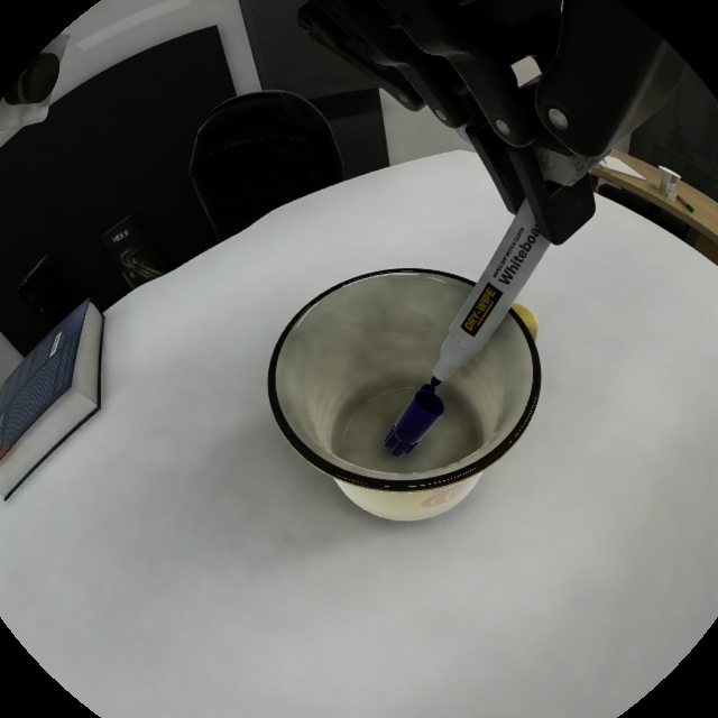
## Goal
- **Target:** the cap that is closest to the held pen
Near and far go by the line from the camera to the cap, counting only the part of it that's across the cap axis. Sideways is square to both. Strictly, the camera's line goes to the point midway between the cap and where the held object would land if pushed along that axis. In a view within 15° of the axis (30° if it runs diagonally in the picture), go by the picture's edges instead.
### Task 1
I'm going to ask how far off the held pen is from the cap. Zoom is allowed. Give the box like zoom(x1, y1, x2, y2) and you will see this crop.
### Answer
zoom(370, 320, 490, 440)
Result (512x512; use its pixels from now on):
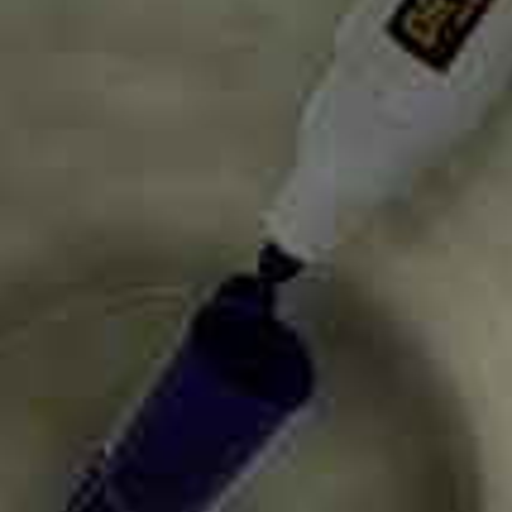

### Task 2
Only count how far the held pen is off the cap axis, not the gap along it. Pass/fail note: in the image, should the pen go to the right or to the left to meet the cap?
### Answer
To the right

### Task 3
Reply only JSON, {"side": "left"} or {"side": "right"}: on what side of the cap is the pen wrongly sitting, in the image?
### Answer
{"side": "left"}

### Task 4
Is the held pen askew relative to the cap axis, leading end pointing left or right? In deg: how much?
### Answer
0°
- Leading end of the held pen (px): (262, 285)
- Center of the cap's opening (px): (255, 353)
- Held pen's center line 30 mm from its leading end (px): (414, 66)
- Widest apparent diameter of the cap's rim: 122 px
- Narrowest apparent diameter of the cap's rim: 77 px
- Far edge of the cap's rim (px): (276, 322)
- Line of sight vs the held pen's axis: 54°
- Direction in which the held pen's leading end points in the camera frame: [-0.33, 0.71, 0.62]
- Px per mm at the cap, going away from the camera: 5.9
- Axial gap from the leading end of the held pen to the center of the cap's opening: 8.0 mm
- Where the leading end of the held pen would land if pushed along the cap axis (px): (227, 334)
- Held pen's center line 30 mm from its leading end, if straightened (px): (413, 66)
